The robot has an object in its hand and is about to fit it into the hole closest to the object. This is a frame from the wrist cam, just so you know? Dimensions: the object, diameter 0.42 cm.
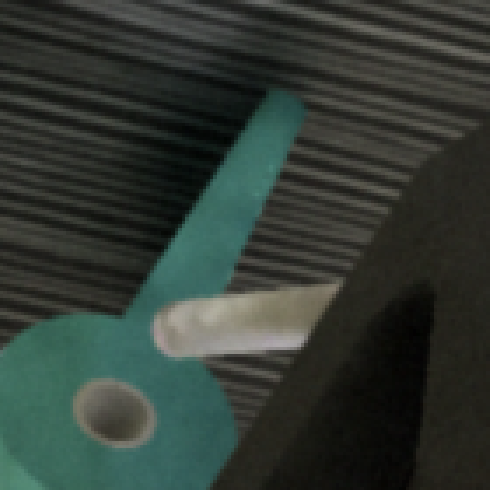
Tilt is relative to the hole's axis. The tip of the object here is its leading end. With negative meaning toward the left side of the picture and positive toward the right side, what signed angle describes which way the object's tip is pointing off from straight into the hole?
-21°

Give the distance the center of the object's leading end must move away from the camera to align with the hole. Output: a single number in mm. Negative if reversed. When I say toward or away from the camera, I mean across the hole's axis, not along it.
-2

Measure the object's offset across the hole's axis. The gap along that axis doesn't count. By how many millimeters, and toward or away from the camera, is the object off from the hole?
2 mm away from the camera.

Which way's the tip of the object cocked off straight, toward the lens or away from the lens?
Away

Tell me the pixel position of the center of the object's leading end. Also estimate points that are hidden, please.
(175, 329)

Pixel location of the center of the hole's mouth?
(115, 412)

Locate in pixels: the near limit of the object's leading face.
(159, 351)

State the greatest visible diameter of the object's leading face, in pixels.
56 px

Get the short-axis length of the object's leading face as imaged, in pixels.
50 px

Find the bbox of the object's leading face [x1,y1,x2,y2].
[149, 301, 200, 357]

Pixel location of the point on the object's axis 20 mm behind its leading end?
(301, 316)

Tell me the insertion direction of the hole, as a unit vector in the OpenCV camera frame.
[-0.31, 0.69, 0.65]

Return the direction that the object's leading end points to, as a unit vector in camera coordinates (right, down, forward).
[-0.44, 0.13, 0.89]

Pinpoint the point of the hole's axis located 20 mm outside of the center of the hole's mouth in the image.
(195, 241)

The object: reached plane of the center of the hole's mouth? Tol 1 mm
No

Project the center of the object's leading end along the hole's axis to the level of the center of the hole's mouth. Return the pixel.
(138, 406)

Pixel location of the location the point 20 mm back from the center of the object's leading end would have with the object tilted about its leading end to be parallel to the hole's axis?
(262, 146)
